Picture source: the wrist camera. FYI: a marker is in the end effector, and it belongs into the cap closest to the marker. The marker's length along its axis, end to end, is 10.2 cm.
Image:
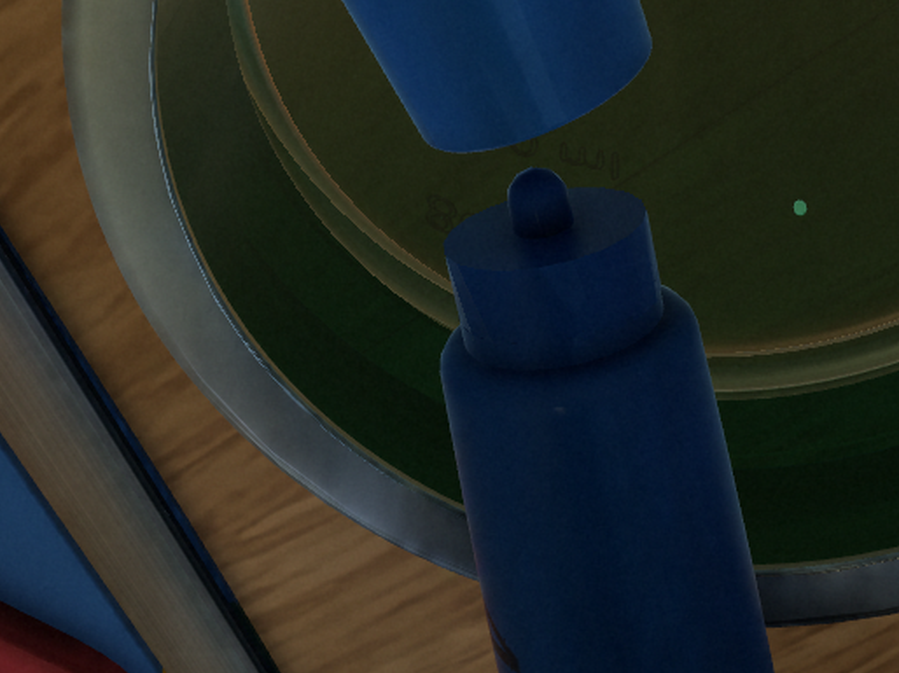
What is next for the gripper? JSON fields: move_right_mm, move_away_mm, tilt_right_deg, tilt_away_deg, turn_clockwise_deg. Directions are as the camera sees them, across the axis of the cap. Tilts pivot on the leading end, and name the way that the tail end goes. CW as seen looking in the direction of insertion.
{"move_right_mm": 2.2, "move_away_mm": -0.3, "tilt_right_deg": 12, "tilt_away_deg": 4, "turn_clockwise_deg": 0}
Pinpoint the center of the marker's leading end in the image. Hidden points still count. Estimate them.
[531, 168]
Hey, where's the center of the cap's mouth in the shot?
[537, 88]
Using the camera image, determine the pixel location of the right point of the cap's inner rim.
[640, 42]
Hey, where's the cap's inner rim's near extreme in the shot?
[555, 126]
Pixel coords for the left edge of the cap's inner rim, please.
[434, 134]
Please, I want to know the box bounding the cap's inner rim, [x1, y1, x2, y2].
[435, 33, 640, 147]
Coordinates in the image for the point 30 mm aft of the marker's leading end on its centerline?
[621, 600]
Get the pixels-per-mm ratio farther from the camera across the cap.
6.0
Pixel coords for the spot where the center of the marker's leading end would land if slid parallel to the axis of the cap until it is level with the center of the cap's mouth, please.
[501, 102]
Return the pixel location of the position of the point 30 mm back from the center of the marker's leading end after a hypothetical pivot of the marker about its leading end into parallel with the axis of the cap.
[705, 552]
